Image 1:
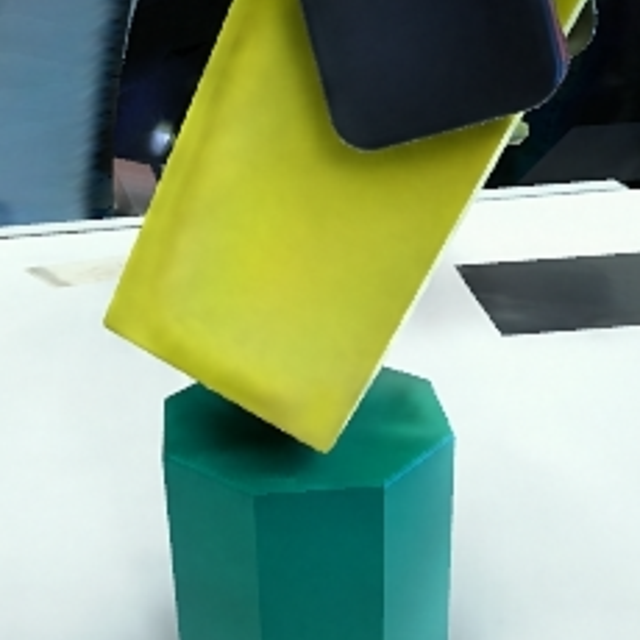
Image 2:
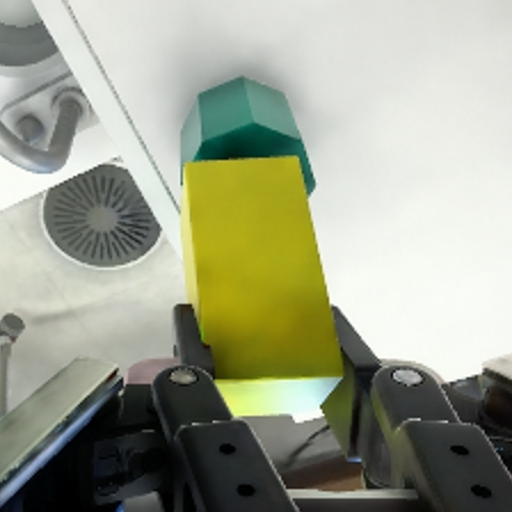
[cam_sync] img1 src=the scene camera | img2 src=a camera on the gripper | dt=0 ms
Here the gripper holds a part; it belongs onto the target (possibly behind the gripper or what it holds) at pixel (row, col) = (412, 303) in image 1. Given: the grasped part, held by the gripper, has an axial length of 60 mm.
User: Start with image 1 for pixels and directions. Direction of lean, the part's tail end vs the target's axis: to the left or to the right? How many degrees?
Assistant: 26 degrees right
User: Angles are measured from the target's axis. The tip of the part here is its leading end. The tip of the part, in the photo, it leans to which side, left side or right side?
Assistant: left
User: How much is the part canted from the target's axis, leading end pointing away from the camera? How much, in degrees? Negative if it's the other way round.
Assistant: 4
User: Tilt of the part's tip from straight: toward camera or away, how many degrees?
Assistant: Away, 4°
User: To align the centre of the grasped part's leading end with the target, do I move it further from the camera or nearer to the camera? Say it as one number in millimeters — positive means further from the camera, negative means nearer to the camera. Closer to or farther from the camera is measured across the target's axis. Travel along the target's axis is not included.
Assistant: 3.4
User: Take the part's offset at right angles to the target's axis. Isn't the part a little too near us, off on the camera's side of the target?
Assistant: Yes
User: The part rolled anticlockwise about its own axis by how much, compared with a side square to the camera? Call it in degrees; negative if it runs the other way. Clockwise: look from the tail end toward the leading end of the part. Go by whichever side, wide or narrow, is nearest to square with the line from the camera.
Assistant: -8
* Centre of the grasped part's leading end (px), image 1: (252, 348)
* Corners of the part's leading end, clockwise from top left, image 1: (97, 327), (193, 260), (382, 366), (325, 458)
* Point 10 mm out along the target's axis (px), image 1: (301, 343)
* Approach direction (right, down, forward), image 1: [0.04, 0.90, 0.43]
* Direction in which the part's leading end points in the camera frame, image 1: [-0.40, 0.80, 0.44]
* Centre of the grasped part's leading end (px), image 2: (234, 190)
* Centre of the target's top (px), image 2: (248, 186)
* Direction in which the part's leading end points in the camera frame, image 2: [-0.03, -0.88, 0.48]
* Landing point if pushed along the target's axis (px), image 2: (231, 172)
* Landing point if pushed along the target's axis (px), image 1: (256, 427)
